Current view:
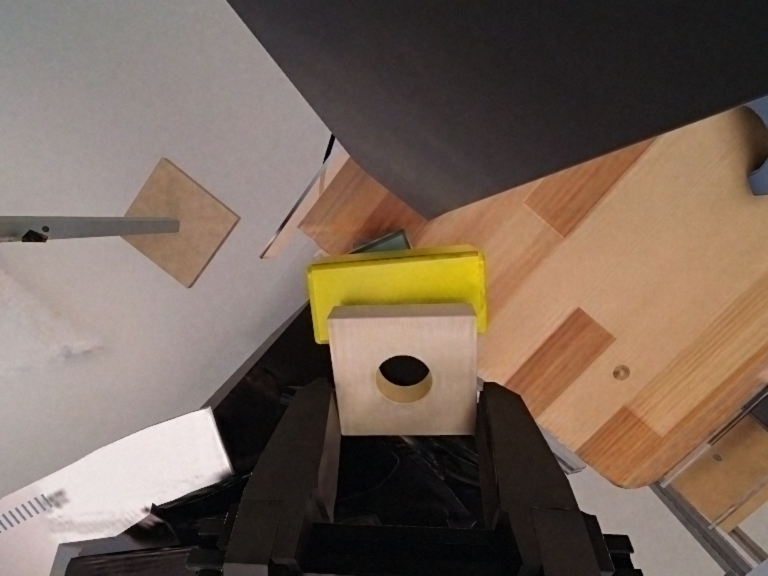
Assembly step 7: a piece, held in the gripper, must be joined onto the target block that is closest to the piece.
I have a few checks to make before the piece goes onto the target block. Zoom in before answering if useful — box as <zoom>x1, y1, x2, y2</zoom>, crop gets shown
<zoom>230, 190, 580, 540</zoom>
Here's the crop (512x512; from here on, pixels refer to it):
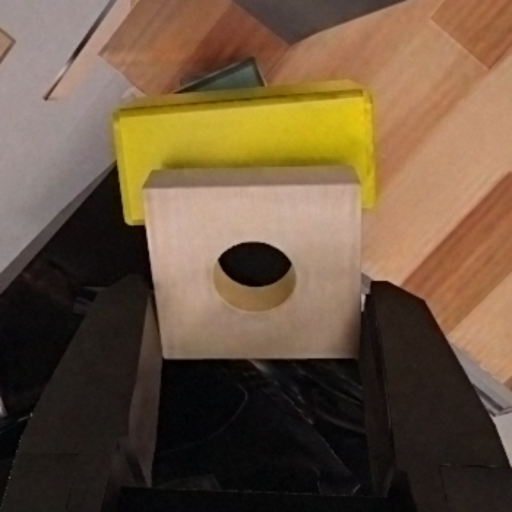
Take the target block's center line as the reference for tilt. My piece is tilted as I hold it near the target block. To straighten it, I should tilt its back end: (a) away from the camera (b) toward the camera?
b
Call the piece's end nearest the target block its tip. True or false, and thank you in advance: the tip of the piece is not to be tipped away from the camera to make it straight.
False
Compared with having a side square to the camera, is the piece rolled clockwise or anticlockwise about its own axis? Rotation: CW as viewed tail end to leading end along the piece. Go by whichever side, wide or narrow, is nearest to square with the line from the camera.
Anticlockwise
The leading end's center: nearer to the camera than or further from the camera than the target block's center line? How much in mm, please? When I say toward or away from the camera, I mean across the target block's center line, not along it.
20 mm further
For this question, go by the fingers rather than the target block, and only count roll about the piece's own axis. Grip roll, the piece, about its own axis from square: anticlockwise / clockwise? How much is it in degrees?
1° anticlockwise
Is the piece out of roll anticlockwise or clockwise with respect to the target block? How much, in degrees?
2° clockwise
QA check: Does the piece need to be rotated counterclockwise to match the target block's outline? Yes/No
Yes
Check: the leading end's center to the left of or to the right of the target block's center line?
Right
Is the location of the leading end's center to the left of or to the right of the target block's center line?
Right
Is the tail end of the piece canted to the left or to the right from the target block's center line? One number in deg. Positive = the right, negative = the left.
0
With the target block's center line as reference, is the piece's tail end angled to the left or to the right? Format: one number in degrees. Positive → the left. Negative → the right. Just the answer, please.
0
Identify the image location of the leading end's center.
(256, 251)
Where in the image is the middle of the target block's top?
(243, 160)
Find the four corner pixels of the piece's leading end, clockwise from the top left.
(150, 168), (356, 161), (354, 328), (169, 330)
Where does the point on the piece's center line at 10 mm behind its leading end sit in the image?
(255, 276)
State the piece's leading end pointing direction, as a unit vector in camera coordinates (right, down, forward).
[0.07, -0.34, 0.94]
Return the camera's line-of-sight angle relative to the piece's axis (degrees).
31
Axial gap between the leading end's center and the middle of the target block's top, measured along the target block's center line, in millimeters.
Can't tell exactly from nearly end-on: probably 2 to 16 mm. A side view would help.
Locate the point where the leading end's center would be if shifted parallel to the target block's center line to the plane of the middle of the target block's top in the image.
(256, 242)
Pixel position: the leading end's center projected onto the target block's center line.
(243, 165)
